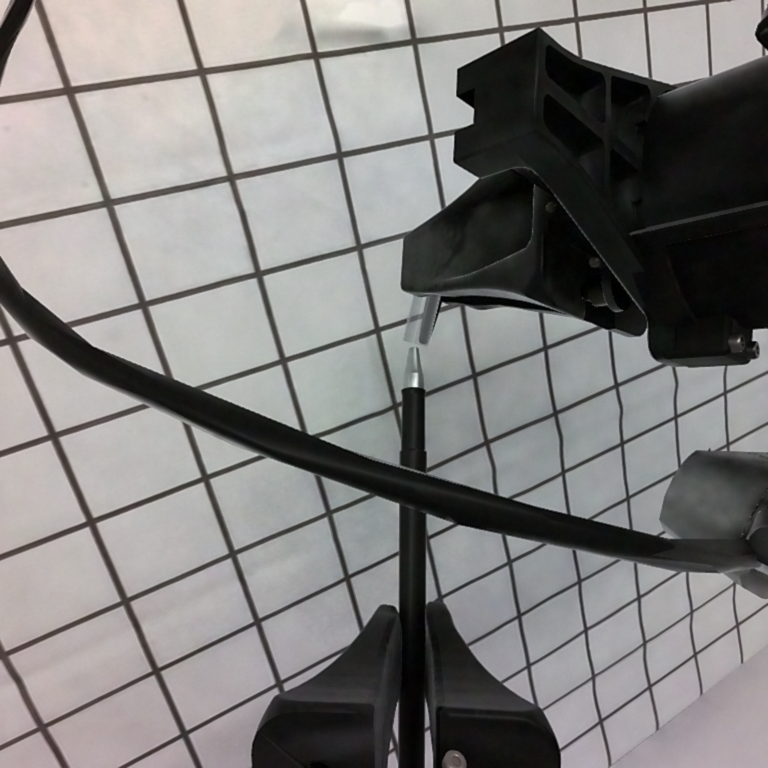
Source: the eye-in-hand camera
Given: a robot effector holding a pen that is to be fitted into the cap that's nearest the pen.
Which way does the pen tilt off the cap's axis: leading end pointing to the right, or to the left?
left
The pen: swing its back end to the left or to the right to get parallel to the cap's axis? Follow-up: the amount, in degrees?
left, 13°
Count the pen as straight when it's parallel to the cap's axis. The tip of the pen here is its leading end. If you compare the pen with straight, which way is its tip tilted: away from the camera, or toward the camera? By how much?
Away from the camera, 20 degrees
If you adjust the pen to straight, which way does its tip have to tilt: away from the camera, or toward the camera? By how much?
Toward the camera, 20 degrees
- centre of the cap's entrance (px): (415, 343)
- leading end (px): (413, 348)
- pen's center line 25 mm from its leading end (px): (413, 417)
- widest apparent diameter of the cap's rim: 24 px
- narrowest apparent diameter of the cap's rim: 0 px
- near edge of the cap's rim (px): (415, 343)
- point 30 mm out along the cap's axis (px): (396, 422)
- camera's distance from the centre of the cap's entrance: 21.7 cm
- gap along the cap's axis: 1.6 mm
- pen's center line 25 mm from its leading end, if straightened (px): (397, 416)
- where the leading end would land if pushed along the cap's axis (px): (414, 343)
